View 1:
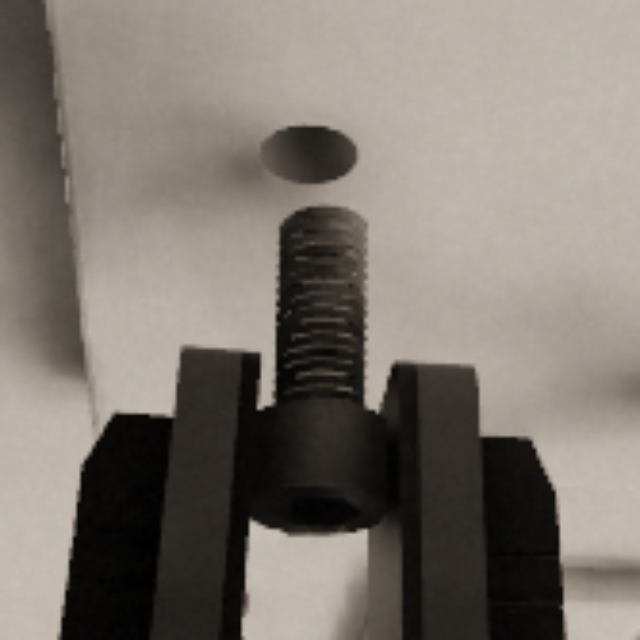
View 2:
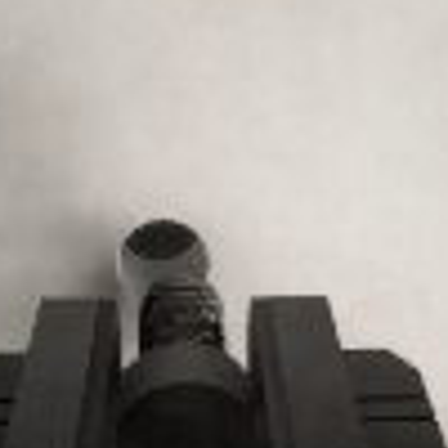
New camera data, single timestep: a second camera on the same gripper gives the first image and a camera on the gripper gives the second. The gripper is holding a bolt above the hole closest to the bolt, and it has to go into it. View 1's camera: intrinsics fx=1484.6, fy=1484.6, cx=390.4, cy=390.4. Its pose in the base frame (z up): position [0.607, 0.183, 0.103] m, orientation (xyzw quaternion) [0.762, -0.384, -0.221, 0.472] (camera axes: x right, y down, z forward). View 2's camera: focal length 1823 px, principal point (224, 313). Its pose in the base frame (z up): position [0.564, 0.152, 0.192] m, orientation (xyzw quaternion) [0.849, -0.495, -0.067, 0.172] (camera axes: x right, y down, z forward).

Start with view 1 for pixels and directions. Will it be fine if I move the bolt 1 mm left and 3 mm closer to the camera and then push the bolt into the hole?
No. Swing the bolt's rear end 3 degrees closer to the camera, pivoting on its leading end. Then make that move, and slide it straight in.
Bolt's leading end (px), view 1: (323, 226)
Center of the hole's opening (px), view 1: (308, 156)
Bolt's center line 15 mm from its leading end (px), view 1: (320, 372)
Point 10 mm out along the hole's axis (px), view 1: (308, 247)
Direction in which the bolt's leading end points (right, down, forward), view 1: [0.00, -0.91, 0.41]
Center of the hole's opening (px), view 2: (162, 264)
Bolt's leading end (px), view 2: (181, 312)
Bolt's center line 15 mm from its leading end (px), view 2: (184, 379)
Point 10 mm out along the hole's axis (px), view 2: (165, 299)
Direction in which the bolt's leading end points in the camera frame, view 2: [-0.04, -0.41, 0.91]
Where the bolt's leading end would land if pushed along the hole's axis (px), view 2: (179, 291)
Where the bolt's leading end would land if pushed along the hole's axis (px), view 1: (323, 176)
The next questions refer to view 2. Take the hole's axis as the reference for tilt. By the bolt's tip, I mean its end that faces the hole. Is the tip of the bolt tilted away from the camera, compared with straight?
No
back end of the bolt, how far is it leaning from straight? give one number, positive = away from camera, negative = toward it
+3°
